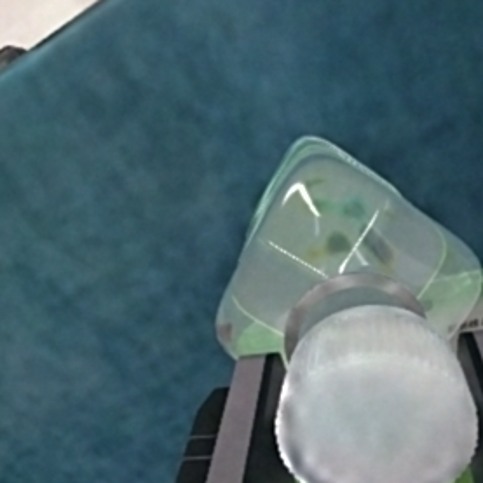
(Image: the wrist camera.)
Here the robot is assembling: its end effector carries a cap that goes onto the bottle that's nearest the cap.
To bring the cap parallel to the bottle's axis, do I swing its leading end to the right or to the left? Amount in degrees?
6.8° left
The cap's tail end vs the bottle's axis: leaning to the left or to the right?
left
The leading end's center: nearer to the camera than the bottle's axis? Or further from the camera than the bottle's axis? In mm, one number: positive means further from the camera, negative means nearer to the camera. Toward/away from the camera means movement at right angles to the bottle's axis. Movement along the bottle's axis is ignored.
0.4
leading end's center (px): (371, 383)
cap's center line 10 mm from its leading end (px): (373, 414)
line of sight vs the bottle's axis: 27.6°
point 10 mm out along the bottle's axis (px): (362, 366)
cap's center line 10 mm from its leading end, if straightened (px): (380, 413)
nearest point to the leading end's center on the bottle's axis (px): (367, 382)
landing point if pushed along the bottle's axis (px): (360, 344)
